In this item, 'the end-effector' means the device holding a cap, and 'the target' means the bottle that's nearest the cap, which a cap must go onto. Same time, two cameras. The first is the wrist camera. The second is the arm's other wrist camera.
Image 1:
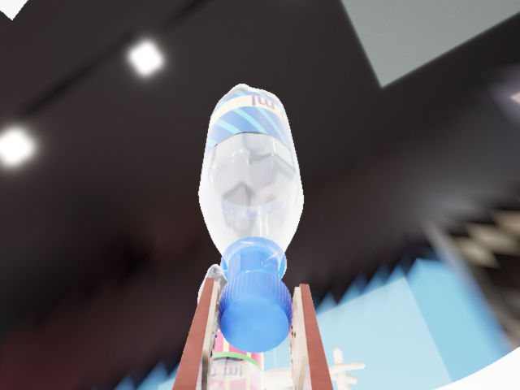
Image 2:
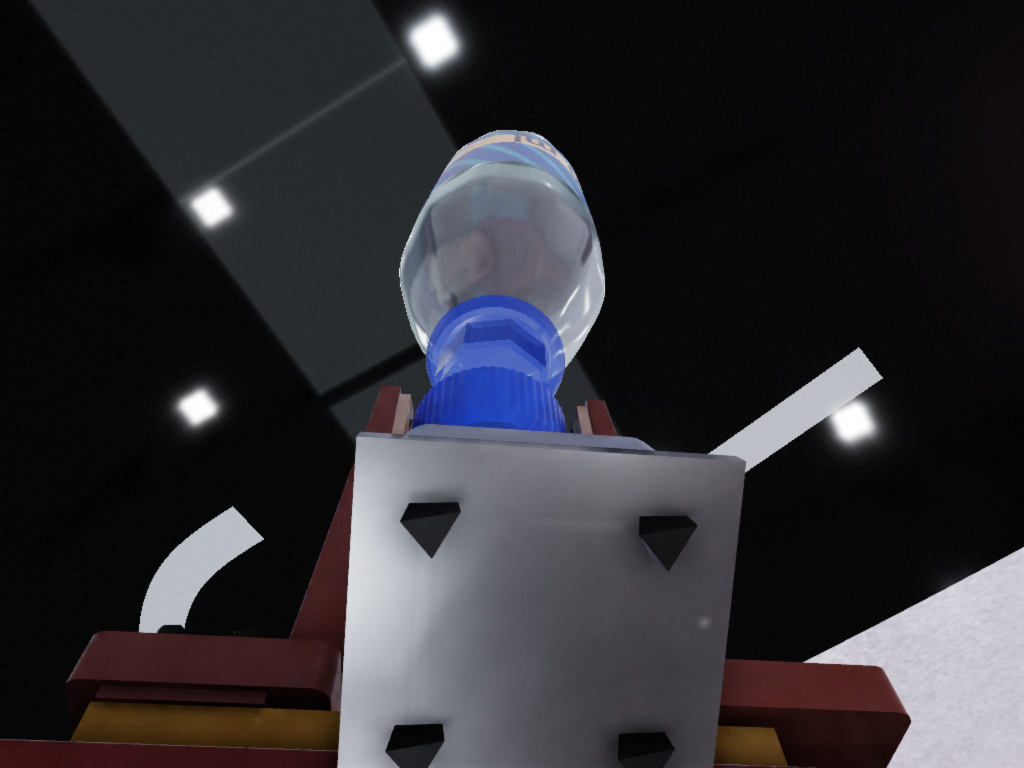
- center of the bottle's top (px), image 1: (254, 287)
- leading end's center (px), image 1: (255, 301)
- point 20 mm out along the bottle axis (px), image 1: (255, 320)
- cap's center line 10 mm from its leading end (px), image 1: (254, 316)
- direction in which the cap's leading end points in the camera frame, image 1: [0.02, -0.40, 0.92]
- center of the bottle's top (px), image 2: (492, 392)
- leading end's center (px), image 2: (489, 432)
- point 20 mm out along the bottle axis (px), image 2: (488, 438)
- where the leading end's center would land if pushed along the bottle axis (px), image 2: (491, 405)
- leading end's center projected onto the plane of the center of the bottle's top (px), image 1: (254, 282)
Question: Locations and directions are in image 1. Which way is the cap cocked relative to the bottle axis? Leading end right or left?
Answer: right
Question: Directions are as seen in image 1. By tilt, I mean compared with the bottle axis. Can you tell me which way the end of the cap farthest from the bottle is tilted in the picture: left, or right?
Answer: Left
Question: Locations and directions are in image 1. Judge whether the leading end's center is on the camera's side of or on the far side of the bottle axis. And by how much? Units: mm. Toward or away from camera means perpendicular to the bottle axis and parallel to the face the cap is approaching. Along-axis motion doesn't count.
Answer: 3.0 mm to the camera's side
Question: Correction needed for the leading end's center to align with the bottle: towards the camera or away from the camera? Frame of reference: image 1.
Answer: away
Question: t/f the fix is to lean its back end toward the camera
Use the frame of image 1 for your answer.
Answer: false
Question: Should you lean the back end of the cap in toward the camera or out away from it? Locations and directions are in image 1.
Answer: away
